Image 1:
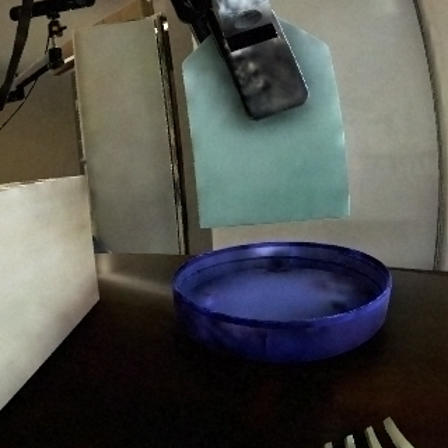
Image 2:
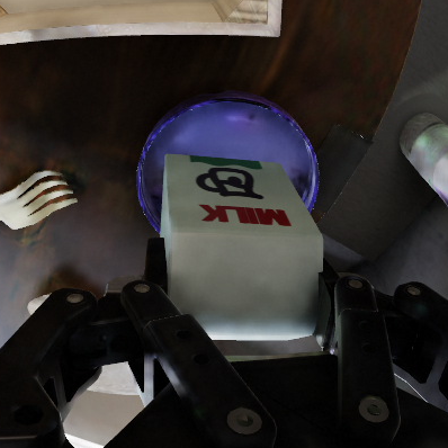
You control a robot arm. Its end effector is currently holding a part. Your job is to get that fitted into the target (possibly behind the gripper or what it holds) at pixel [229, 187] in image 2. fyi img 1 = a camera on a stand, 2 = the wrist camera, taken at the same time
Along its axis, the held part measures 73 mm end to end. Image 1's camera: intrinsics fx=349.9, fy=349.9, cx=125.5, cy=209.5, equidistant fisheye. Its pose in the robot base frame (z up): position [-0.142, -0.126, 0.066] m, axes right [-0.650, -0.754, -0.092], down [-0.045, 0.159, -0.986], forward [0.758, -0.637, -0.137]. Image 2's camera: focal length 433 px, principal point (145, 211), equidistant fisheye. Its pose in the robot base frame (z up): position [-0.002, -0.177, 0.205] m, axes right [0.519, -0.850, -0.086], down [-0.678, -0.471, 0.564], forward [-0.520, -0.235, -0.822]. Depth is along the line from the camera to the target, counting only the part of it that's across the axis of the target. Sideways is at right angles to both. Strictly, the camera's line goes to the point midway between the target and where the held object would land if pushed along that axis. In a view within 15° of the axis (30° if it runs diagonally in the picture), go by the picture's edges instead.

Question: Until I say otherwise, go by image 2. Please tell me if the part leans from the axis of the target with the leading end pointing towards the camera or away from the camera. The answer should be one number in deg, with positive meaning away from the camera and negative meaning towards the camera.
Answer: 1
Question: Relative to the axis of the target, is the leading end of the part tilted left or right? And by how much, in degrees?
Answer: left, 4°
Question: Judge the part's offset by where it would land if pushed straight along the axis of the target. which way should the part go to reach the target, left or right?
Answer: right
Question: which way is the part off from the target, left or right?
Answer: left
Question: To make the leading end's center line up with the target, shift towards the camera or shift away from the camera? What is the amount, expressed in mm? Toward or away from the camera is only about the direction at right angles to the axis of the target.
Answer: away, 6.4 mm
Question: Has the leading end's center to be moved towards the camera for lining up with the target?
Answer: no
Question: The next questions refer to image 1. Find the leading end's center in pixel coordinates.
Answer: (272, 214)
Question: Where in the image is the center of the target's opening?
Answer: (282, 271)
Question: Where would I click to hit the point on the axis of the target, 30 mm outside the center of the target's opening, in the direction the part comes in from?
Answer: (282, 200)
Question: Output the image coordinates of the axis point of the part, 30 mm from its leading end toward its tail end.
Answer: (265, 136)
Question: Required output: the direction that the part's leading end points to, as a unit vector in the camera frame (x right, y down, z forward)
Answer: [0.11, 0.99, 0.07]
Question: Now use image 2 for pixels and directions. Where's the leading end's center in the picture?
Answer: (217, 207)
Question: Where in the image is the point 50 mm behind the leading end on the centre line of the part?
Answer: (233, 281)
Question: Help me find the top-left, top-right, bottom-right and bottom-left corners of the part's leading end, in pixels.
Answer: (165, 152), (283, 162), (261, 253), (156, 248)
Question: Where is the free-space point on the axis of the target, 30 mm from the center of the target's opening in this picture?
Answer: (234, 222)
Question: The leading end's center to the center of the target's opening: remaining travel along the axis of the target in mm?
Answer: 25.7 mm
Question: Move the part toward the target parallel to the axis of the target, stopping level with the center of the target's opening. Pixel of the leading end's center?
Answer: (215, 178)
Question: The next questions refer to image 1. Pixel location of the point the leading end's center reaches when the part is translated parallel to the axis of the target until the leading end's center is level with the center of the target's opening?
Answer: (272, 277)
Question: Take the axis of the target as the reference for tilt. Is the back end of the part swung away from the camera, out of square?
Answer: Yes
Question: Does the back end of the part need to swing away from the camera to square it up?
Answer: No
